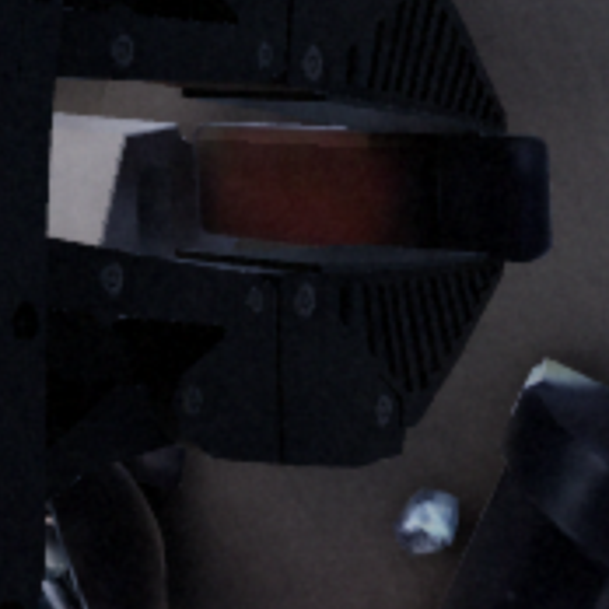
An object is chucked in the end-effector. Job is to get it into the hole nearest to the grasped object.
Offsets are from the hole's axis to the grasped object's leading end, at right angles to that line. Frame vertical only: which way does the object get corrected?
Toward the bottom
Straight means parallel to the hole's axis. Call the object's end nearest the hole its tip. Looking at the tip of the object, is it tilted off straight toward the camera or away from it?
Away
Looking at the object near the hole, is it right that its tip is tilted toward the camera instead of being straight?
No
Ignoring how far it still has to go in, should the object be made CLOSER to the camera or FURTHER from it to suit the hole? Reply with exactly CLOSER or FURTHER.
CLOSER
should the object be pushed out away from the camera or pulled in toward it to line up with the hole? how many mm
pulled in toward the camera, 14.2 mm
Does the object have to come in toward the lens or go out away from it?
in
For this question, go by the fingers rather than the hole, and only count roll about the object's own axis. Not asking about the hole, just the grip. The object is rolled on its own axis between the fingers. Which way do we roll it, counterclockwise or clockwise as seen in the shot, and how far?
Clockwise, 8°
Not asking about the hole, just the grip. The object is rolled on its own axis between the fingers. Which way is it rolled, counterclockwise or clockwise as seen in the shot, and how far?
Counterclockwise, 8°
